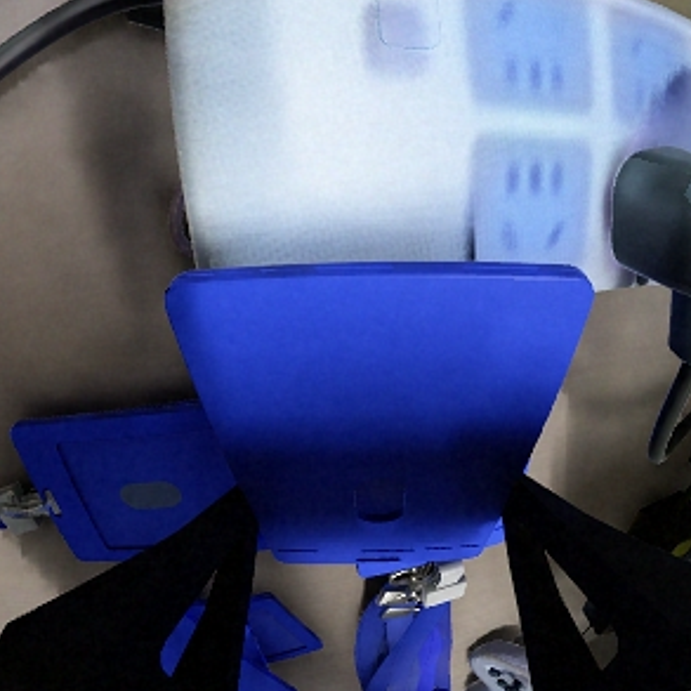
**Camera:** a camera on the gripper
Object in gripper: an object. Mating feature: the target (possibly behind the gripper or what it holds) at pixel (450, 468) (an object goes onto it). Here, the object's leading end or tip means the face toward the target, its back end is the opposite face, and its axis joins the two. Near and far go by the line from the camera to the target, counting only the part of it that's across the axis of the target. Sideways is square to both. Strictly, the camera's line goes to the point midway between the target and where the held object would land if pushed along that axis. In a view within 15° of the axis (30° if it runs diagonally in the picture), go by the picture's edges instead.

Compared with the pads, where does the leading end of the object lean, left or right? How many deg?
Unclear from this view: probably between 9 degrees left and 22 degrees right. A closer look or another angle would help.
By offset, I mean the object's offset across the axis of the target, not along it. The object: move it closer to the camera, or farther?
Farther
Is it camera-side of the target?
Yes.
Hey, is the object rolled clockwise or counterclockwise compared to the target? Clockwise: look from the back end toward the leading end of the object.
Counterclockwise
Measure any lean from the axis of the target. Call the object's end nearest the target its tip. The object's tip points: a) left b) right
b
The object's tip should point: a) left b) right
a
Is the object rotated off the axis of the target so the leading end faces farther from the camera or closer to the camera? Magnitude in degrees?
9 degrees closer
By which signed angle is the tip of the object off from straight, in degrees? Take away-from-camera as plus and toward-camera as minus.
-9°
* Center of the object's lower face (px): (379, 466)
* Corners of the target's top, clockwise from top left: (345, 333), (562, 310), (507, 541), (357, 580)
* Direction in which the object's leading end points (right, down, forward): [-0.02, -0.68, 0.73]
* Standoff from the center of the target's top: 28 mm
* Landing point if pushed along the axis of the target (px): (354, 405)
